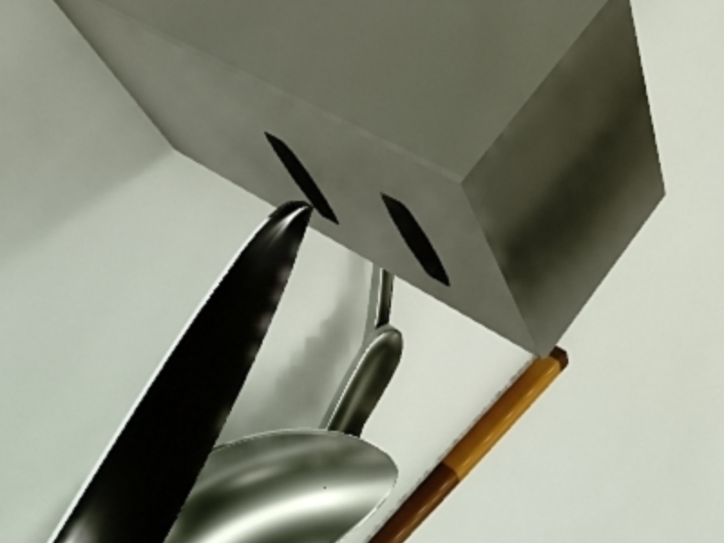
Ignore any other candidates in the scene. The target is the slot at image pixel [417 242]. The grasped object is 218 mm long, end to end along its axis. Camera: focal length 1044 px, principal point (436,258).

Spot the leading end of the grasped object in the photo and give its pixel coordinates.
(306,200)
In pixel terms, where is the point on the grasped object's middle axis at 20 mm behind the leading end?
(230,332)
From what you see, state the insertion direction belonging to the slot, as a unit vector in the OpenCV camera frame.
[0.60, -0.75, 0.27]
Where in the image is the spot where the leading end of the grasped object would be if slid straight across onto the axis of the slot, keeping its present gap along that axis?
(392,274)
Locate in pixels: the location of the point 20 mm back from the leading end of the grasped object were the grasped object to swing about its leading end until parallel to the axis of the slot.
(205,319)
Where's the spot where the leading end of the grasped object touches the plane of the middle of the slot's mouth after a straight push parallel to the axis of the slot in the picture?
(333,169)
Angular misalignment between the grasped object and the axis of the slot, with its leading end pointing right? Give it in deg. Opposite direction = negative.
-10.1
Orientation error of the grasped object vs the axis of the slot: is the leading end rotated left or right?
Left
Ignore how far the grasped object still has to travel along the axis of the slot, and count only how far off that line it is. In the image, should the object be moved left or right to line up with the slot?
Right
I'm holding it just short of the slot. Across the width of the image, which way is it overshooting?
To the left.
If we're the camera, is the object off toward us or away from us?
toward us
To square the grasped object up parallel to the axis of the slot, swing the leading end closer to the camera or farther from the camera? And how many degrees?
6.1° closer
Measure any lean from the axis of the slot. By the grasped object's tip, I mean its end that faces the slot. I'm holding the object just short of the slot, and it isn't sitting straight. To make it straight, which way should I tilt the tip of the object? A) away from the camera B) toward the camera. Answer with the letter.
B
